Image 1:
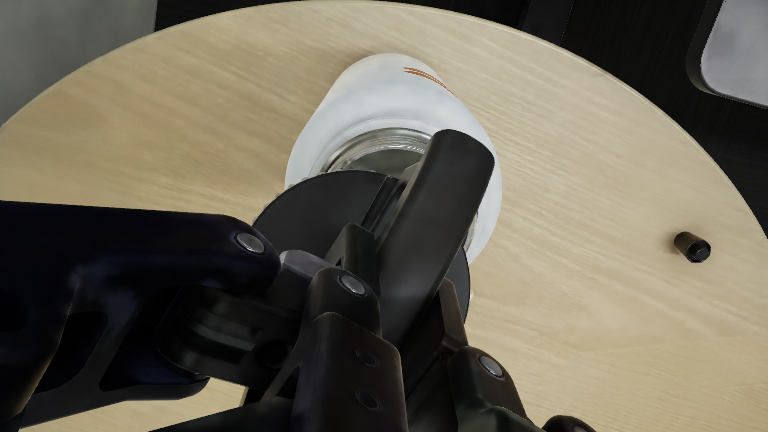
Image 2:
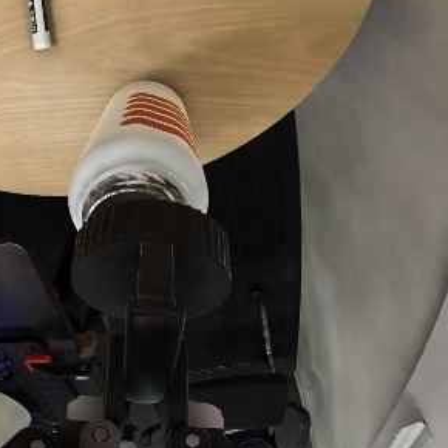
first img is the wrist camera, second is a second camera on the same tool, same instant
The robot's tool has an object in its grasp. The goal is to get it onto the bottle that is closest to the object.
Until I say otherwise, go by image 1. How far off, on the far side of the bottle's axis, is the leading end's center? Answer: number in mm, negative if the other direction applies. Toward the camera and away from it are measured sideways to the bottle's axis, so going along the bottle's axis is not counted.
8.2
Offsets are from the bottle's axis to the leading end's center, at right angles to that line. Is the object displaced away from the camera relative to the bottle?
Yes
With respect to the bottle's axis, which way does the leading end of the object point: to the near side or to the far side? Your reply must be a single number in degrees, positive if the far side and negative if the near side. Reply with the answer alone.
16
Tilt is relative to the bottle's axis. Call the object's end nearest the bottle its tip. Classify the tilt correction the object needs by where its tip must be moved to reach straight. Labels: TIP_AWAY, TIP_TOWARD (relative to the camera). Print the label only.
TIP_TOWARD
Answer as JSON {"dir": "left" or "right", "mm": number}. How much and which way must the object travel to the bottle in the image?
{"dir": "right", "mm": 15.1}
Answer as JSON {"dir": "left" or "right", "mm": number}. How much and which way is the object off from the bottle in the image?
{"dir": "left", "mm": 15.1}
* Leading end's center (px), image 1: (347, 279)
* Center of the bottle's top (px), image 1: (394, 223)
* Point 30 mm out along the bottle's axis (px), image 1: (396, 253)
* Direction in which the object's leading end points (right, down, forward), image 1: [-0.16, -0.05, 0.99]
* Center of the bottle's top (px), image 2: (134, 235)
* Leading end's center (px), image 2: (152, 250)
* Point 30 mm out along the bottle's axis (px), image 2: (130, 270)
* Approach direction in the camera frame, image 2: [0.05, -0.55, 0.83]
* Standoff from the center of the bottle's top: 32.3 mm
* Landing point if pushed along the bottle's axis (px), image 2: (153, 214)
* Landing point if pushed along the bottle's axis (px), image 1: (352, 243)
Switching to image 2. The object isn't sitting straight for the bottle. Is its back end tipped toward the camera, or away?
Away
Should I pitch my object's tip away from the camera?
Yes.
